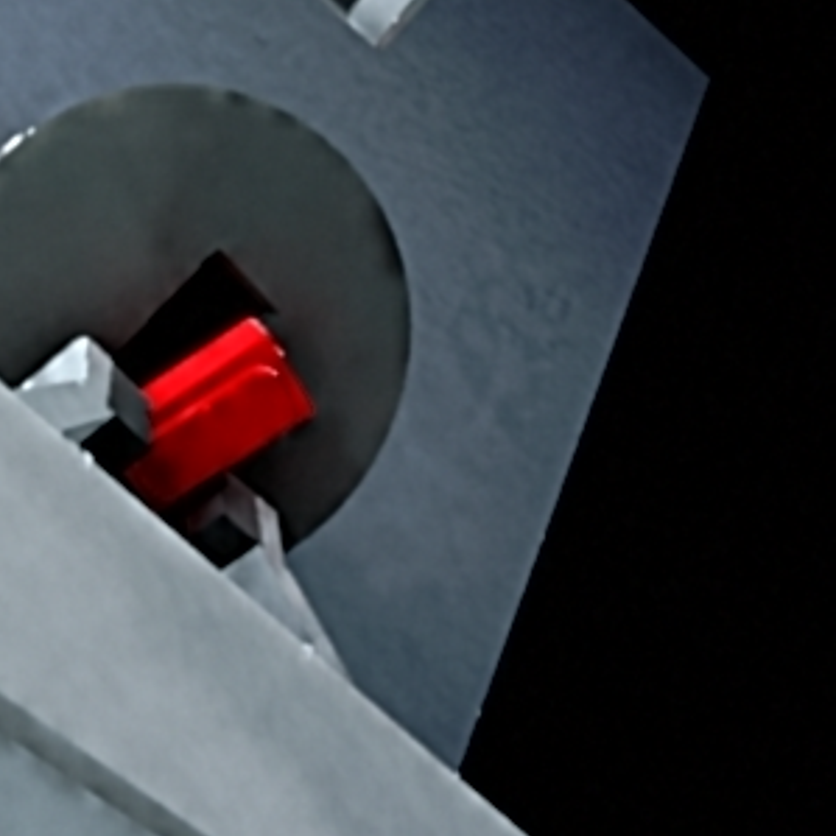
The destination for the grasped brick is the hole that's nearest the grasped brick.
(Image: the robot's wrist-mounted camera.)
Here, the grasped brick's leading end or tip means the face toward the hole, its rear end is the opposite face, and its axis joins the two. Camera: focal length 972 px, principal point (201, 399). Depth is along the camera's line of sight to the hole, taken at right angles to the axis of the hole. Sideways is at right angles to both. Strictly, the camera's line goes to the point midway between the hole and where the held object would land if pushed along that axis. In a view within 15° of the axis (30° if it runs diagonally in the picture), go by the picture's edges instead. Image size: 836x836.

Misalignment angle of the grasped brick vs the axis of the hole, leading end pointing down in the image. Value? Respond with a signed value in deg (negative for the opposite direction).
-10

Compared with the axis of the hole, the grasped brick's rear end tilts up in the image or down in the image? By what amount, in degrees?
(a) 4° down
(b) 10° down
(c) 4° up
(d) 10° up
b

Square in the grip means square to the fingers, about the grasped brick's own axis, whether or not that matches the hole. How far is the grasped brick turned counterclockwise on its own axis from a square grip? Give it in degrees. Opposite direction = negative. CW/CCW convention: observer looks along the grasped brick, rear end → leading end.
-12

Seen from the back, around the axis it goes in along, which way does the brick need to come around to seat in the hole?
Counterclockwise

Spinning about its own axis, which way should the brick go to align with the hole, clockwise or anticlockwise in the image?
It should go anticlockwise.

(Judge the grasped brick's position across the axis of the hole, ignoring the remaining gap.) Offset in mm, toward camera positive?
-4.4 mm

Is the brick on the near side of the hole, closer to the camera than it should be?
No

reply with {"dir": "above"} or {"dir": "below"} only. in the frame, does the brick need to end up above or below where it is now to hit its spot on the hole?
{"dir": "above"}

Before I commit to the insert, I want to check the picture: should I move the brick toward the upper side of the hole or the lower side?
Move it toward the upper side in the picture.
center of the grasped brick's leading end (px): (196, 406)
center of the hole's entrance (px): (187, 348)
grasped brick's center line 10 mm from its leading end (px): (210, 427)
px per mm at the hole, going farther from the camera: 5.5
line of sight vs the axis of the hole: 18°
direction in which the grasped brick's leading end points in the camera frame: [-0.23, -0.34, 0.91]
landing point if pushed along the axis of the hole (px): (187, 400)
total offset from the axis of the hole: 9.1 mm
